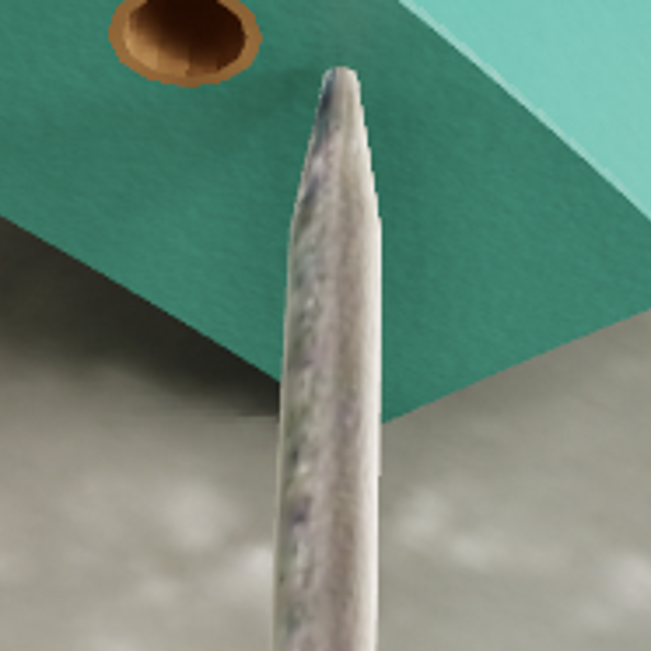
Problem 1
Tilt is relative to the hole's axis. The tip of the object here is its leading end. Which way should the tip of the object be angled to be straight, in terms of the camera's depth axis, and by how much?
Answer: Toward the camera, 2°
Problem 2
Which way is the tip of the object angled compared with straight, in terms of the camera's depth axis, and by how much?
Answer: Away from the camera, 2°
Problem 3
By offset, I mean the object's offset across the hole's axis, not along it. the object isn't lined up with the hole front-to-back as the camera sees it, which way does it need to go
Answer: forward, toward the camera
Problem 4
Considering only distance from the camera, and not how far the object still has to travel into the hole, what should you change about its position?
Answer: Move it closer to the camera
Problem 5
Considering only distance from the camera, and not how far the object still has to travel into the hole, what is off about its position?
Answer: It is too far from the camera
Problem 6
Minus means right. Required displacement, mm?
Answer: 9.7 mm
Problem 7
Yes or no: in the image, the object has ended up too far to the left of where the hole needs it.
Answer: No
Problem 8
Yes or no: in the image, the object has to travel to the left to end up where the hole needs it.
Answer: Yes
